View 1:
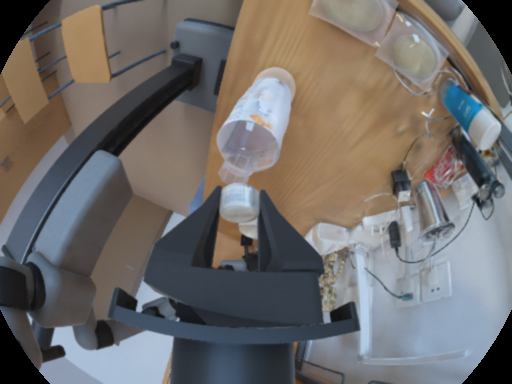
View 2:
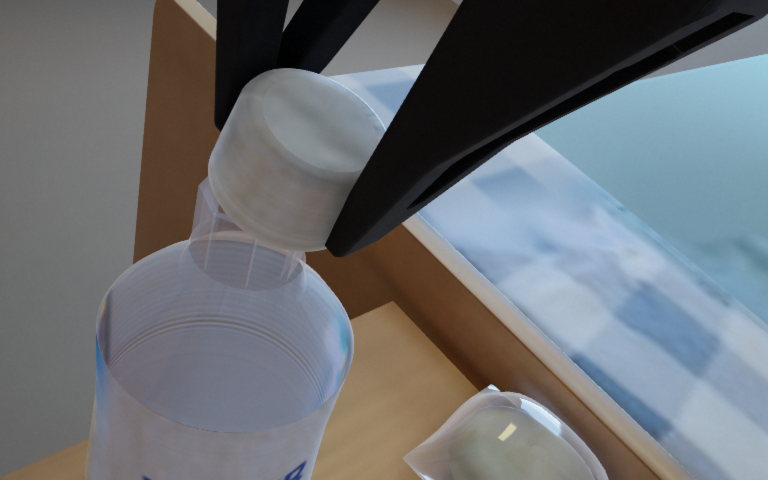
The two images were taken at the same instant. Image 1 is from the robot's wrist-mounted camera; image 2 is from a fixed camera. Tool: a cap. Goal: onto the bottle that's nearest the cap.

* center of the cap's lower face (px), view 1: (240, 193)
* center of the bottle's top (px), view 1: (232, 177)
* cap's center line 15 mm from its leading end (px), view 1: (239, 210)
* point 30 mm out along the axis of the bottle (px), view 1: (218, 209)
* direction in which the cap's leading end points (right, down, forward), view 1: [-0.01, -0.82, 0.57]
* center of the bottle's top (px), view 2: (258, 195)
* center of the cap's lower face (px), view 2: (281, 194)
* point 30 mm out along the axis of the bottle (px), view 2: (286, 64)
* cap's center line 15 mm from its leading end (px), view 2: (312, 140)
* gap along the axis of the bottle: 8.5 mm
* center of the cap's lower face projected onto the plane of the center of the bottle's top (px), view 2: (273, 228)
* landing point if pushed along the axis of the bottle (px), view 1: (243, 184)
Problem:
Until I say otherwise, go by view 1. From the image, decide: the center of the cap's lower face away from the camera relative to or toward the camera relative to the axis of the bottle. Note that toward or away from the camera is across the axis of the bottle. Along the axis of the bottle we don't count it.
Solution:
away
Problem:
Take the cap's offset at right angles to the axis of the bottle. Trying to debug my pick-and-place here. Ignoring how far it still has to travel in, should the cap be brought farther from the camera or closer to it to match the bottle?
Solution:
Closer
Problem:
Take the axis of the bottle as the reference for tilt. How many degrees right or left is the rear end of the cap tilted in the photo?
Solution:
15° right.
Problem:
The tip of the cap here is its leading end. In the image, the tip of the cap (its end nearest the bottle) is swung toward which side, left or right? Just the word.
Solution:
left
